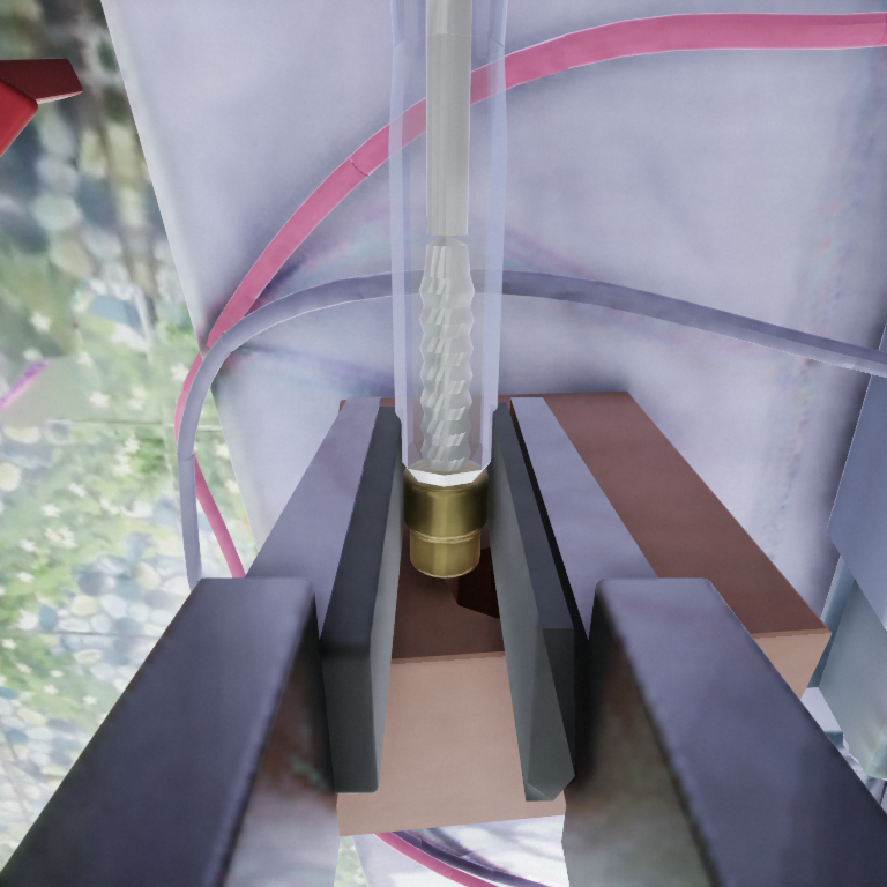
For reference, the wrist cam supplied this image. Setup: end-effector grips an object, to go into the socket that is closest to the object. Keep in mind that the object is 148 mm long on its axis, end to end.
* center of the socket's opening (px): [495, 579]
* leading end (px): [444, 563]
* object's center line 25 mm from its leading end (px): [446, 380]
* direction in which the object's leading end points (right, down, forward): [0.00, 0.93, 0.36]
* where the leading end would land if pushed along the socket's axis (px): [444, 576]
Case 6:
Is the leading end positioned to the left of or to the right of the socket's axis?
left
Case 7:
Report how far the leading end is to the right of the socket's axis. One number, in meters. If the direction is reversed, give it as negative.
-0.007
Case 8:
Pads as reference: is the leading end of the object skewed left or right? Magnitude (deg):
0°
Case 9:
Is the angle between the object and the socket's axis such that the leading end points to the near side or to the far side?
near side
